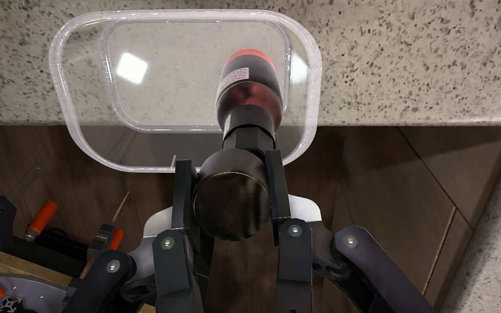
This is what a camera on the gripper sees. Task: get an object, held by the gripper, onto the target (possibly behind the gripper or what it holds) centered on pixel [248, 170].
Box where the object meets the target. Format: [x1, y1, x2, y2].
[150, 120, 280, 250]
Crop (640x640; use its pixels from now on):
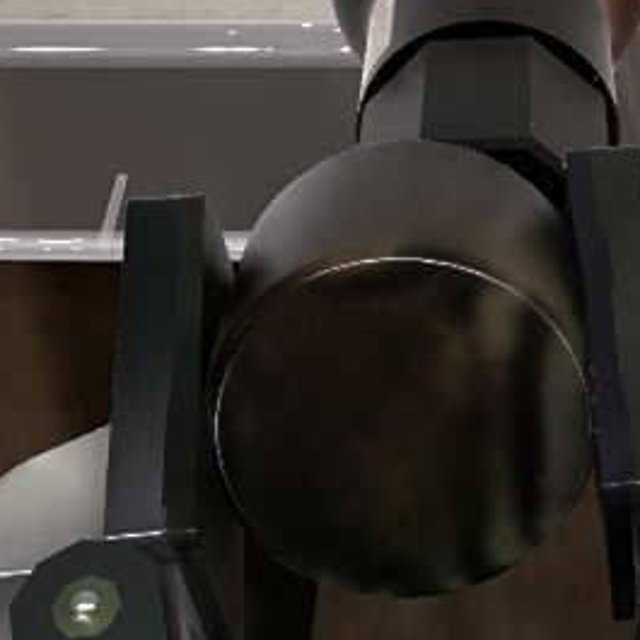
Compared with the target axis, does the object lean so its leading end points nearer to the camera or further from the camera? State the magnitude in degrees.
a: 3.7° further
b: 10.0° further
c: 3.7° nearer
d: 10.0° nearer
b
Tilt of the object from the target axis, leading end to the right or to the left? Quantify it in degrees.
left, 1.1°
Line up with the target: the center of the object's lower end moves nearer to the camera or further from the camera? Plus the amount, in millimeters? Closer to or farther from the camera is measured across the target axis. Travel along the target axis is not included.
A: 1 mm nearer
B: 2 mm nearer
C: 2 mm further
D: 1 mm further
C
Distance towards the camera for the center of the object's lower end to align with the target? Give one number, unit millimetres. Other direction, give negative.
-2
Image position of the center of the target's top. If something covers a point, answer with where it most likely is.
(484, 250)
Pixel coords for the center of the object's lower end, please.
(411, 304)
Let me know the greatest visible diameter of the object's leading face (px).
350 px
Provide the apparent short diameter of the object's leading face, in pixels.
319 px
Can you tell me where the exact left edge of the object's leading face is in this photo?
(232, 295)
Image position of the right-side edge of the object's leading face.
(588, 312)
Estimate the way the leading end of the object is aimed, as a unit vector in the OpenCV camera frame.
[-0.02, -0.37, 0.93]
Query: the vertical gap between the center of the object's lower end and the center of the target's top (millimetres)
12 mm
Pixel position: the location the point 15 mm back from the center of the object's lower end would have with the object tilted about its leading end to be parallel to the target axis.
(402, 401)
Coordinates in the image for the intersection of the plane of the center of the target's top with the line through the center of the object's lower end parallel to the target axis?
(417, 233)
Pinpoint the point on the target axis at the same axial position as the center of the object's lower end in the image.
(482, 322)
